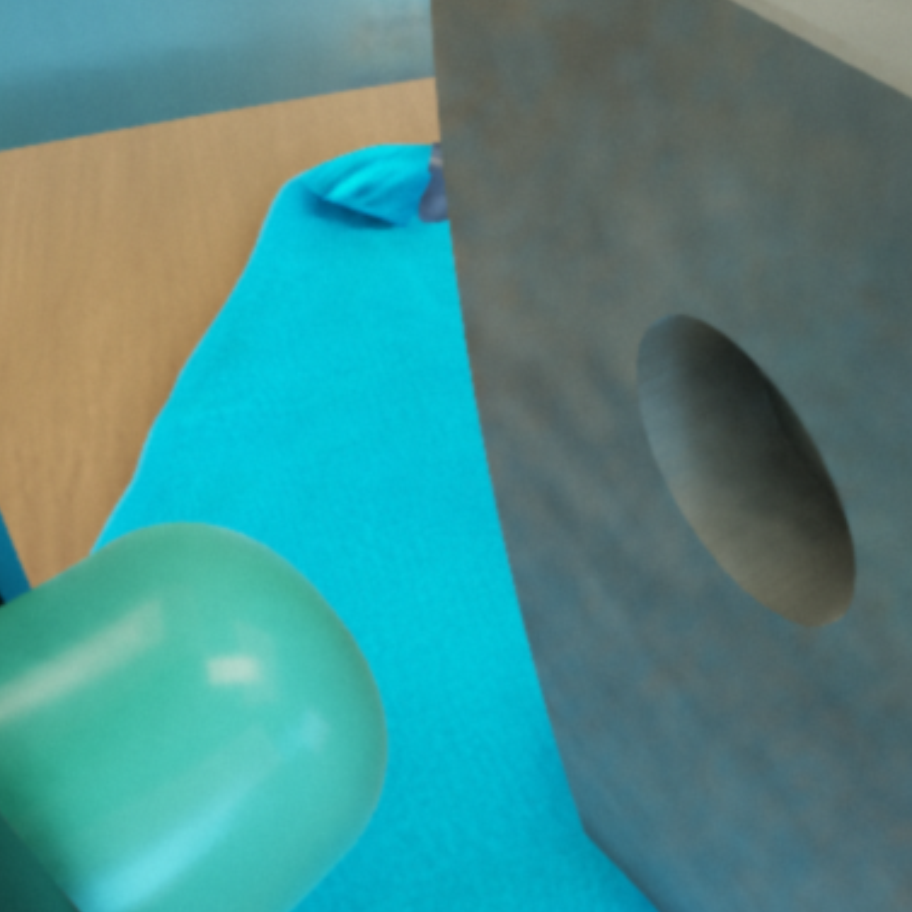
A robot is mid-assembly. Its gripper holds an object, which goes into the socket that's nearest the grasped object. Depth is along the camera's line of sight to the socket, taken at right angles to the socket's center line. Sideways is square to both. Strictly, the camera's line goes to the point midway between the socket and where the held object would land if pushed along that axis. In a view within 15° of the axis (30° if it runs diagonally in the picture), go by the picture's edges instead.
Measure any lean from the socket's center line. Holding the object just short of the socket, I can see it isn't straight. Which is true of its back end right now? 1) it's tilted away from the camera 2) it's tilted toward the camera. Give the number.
1
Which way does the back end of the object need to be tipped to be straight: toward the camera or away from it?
The back end needs to be tipped toward the camera.
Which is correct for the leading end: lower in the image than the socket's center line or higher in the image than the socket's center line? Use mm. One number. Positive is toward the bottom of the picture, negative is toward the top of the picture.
-1
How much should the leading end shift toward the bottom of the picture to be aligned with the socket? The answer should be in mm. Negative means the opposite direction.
+1
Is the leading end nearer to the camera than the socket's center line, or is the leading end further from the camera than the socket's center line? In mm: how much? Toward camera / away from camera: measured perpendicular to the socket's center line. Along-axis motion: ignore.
further, 2 mm
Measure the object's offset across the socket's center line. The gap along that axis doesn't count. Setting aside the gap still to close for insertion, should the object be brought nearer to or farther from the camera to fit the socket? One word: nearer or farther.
nearer
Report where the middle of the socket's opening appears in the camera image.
(736, 476)
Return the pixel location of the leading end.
(360, 648)
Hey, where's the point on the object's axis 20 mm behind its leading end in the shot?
(88, 773)
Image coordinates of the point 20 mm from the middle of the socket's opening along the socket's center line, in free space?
(489, 609)
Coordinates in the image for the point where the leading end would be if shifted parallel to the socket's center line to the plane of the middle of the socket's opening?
(715, 462)
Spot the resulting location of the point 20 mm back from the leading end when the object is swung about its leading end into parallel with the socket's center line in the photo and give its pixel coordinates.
(83, 785)
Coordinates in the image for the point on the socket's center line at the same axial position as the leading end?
(375, 668)
